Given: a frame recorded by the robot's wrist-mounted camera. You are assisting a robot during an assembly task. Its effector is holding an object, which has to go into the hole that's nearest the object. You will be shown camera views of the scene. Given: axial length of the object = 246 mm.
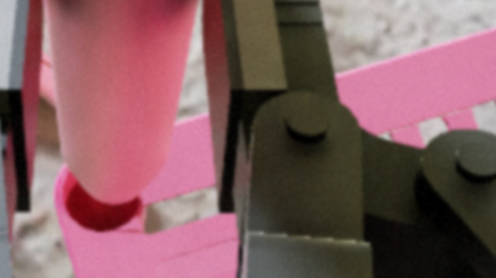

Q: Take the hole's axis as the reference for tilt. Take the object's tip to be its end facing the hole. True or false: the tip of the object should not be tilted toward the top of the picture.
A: False

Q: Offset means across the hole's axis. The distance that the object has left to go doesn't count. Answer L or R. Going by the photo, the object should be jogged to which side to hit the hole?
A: L

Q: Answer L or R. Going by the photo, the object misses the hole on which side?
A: R

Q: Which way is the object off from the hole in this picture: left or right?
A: right
